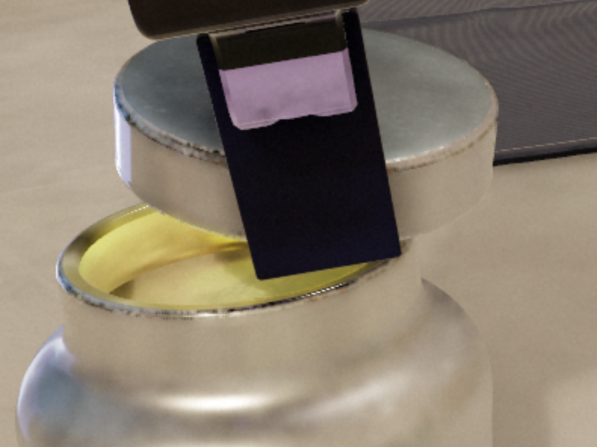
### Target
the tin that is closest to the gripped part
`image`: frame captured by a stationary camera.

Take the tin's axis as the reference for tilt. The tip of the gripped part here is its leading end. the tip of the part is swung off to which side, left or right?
left

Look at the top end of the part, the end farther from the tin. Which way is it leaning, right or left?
Right

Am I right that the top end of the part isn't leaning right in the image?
No

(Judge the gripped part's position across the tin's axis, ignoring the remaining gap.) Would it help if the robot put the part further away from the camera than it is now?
No

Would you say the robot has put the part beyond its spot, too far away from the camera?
Yes

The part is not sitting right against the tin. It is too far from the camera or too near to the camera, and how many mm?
Too far from the camera, by 12 mm.

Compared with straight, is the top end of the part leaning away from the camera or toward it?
Toward

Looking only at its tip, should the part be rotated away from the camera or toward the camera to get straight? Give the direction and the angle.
Toward the camera, 8°

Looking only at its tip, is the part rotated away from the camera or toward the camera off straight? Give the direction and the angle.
Away from the camera, 8°

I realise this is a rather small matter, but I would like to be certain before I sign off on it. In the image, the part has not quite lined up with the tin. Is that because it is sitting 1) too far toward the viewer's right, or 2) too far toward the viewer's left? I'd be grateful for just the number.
1

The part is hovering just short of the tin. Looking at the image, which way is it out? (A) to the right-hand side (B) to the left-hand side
A

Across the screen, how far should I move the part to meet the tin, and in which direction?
13 mm to the left
